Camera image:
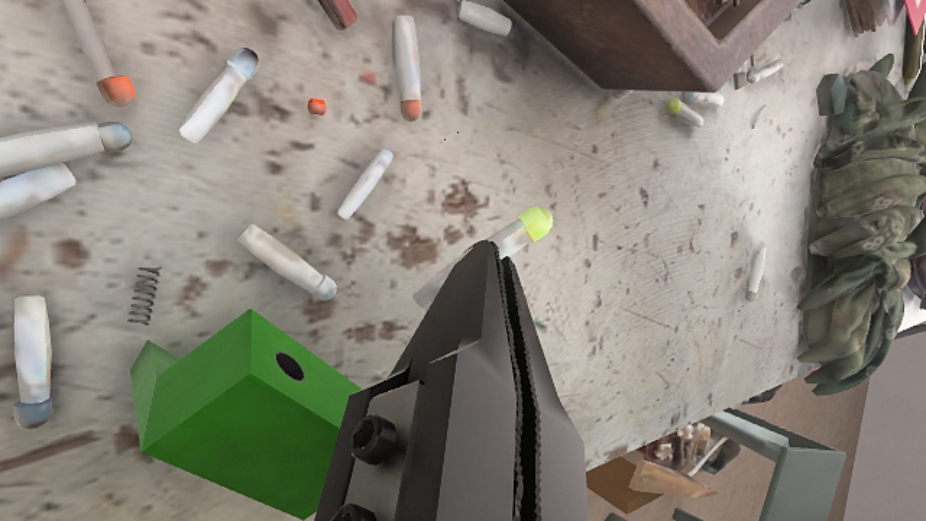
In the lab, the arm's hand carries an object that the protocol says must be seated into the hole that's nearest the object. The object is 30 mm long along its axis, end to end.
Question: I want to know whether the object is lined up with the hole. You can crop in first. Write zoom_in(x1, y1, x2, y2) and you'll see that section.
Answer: zoom_in(210, 121, 610, 521)
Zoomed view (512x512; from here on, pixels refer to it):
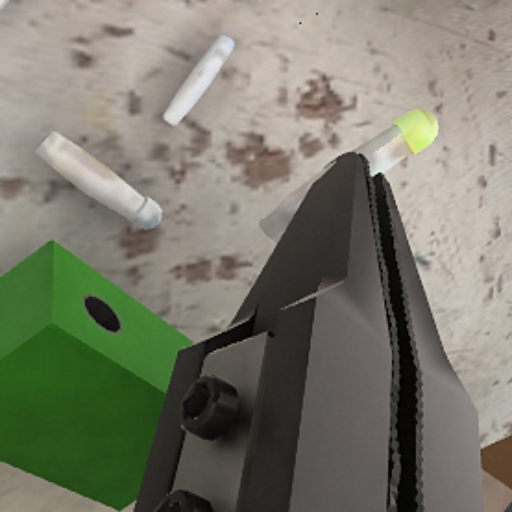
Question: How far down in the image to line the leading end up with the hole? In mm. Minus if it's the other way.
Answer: -4.4
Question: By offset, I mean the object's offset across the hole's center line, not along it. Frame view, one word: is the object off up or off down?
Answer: down
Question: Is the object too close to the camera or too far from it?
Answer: Too far
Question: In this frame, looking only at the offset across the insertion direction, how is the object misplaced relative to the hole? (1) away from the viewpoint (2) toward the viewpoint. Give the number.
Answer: 1
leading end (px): (266, 232)
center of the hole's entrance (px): (102, 314)
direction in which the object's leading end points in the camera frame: [-0.82, 0.57, 0.10]
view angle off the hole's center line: 64 degrees
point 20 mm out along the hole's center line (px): (209, 236)
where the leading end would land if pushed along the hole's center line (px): (126, 332)
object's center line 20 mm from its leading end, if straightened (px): (375, 154)
